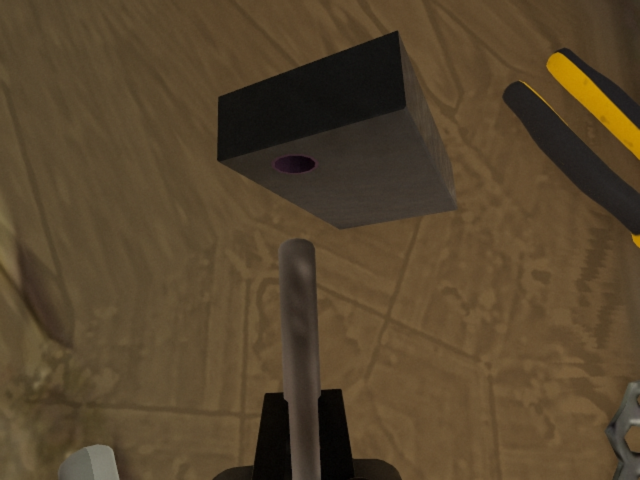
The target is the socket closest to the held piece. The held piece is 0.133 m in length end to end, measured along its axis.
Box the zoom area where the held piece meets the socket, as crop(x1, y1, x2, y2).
crop(120, 120, 460, 460)
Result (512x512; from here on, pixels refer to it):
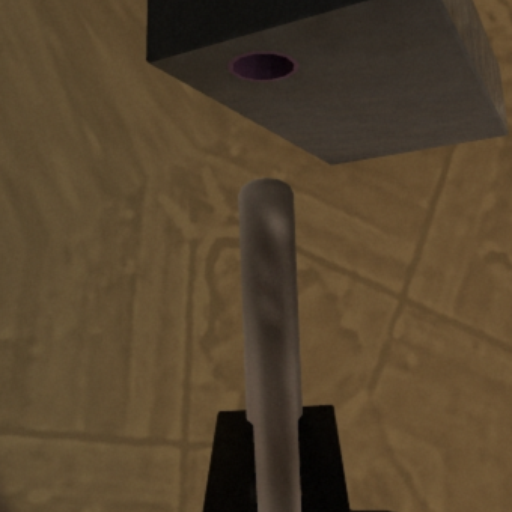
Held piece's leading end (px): (264, 177)
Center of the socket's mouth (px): (263, 67)
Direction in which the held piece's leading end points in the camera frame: [-0.05, -1.00, 0.03]
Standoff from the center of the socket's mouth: 27.0 mm
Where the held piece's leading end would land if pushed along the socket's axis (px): (261, 62)
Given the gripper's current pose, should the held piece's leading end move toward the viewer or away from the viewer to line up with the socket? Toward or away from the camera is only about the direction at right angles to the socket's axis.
Away
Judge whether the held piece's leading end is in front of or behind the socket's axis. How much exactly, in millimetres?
In front, 2.4 mm
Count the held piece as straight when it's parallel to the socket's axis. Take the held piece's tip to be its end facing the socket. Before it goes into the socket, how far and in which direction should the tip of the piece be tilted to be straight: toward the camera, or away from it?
12° away from the camera
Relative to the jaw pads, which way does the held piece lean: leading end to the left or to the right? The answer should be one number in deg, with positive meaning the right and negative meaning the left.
-1
